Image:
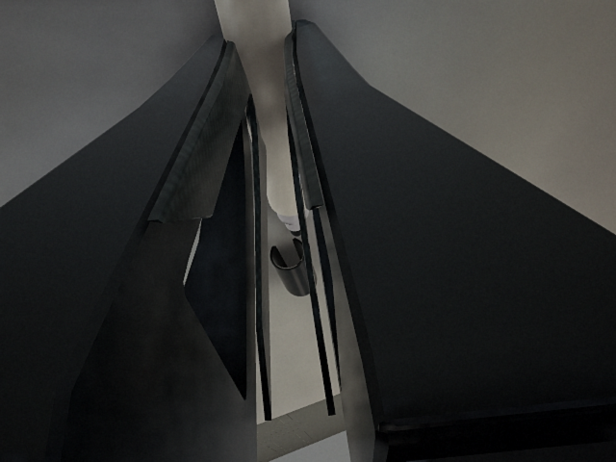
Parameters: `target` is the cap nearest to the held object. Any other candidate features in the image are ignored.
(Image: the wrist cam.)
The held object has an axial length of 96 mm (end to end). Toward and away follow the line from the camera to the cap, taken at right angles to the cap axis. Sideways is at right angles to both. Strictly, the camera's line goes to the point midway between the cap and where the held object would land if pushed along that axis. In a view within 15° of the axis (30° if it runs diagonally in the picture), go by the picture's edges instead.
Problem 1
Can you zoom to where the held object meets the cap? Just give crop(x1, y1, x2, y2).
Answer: crop(240, 190, 360, 310)
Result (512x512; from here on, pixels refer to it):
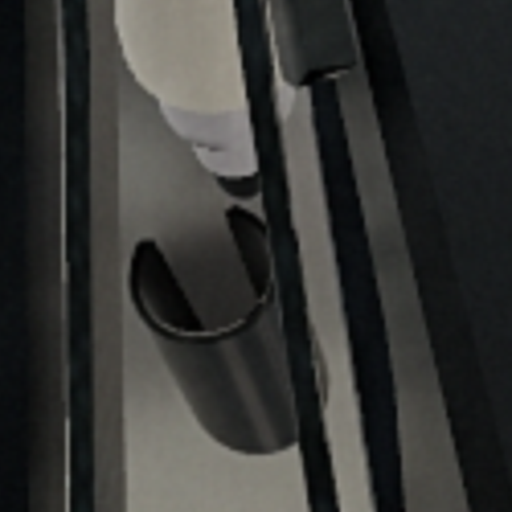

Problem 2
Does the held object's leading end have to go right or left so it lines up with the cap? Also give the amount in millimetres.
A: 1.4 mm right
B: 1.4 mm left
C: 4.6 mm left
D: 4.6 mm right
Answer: C

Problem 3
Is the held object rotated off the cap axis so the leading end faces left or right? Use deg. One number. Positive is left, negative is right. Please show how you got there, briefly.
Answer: Leading end at (247, 193)
20 mm back along its center line: (216, 36)
If it were straight, that would be at (183, 37)
The difference has a component of 30.5 px right
At about 17.27 px/mm, that's 30.5 / 17.27 = 1.8 mm
Its back end leans asin(1.8 / 20) = 5° that way, so its leading end points left
Answer: +5

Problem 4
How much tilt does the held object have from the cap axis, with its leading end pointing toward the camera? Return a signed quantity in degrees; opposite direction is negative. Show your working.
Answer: Leading end at (247, 193)
20 mm back along its center line: (216, 36)
If it were straight, that would be at (183, 37)
The difference has a component of 11.2 px toward the camera
At about 14.48 px/mm, that's 11.2 / 14.48 = 0.8 mm
Its back end leans asin(0.8 / 20) = 2° that way, so its leading end points away from the camera
Answer: -2

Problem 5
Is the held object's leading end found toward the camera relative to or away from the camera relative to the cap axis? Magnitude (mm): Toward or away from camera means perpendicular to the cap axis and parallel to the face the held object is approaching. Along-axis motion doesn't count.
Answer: away, 2.3 mm

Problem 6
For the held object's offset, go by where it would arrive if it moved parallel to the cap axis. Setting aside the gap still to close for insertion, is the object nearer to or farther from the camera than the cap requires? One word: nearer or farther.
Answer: farther

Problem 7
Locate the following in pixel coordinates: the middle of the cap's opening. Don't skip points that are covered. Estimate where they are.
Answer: (203, 268)

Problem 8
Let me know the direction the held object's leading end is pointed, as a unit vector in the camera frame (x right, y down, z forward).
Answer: [0.07, 0.46, 0.88]

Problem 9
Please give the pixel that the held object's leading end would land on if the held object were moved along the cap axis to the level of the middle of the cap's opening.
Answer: (255, 212)
